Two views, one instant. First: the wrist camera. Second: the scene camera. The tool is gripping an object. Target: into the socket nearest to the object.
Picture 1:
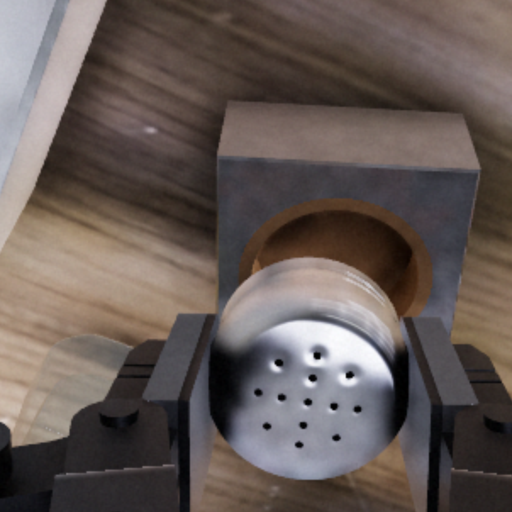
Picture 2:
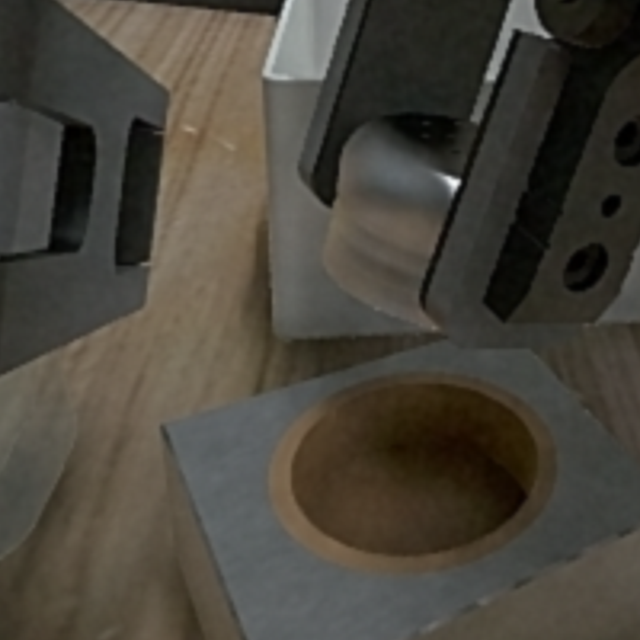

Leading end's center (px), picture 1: [309, 343]
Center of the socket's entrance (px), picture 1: [335, 280]
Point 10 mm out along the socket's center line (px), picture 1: [336, 310]
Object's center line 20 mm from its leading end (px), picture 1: [308, 400]
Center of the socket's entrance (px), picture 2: [417, 459]
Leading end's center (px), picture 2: [441, 275]
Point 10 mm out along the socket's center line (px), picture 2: [418, 404]
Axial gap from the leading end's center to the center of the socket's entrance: 26.8 mm
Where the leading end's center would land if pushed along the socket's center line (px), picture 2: [437, 423]
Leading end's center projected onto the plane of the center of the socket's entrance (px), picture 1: [310, 256]

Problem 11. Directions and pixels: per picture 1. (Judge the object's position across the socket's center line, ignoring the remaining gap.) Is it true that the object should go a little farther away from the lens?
Yes

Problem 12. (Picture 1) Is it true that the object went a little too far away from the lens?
No

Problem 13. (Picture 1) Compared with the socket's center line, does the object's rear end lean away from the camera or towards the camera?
Towards

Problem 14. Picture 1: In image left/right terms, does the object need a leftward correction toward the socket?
No

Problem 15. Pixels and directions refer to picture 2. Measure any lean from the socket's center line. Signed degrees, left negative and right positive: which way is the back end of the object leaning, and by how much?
+13°

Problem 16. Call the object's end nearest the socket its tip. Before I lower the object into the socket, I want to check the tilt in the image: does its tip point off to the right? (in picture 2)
No
